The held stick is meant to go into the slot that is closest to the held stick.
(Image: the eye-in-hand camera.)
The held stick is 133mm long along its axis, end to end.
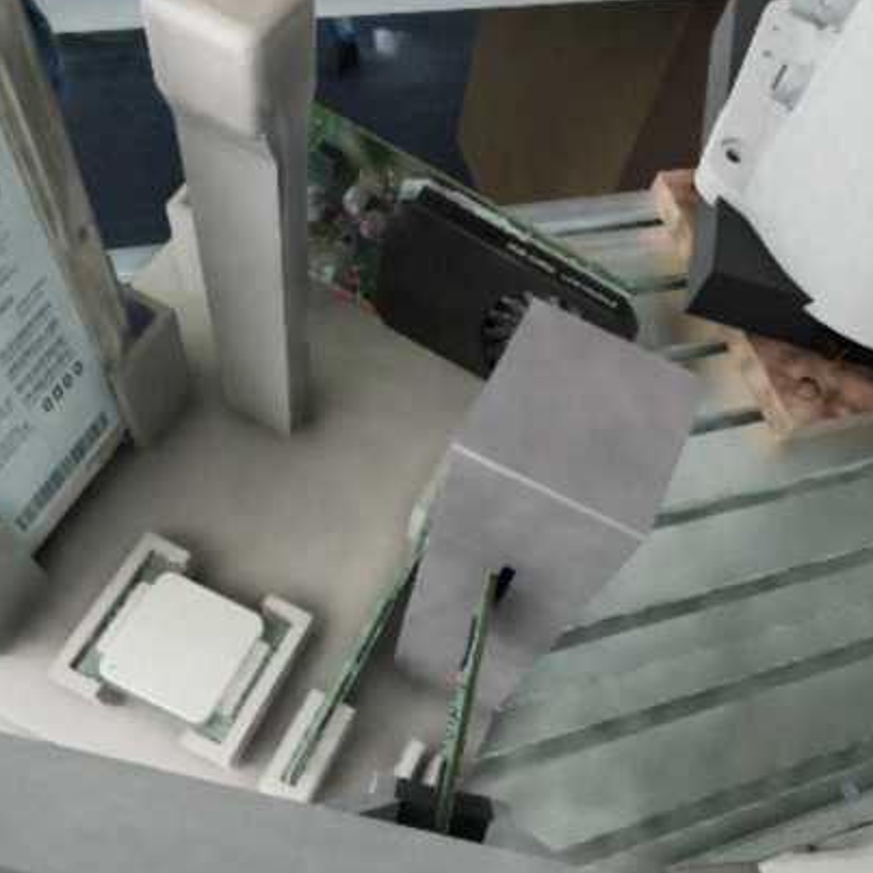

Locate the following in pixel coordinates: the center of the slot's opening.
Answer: (493, 596)

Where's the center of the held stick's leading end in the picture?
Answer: (482, 600)

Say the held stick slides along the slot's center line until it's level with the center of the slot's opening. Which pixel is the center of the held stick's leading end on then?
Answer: (483, 597)

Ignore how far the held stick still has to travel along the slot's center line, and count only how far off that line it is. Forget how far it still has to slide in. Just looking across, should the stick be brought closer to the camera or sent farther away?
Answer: closer

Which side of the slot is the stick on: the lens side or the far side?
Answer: the far side

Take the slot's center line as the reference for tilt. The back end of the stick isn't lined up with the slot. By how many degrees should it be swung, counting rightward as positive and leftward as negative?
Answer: -12.7°

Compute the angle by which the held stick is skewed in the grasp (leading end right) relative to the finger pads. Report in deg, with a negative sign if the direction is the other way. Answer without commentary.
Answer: 0.0
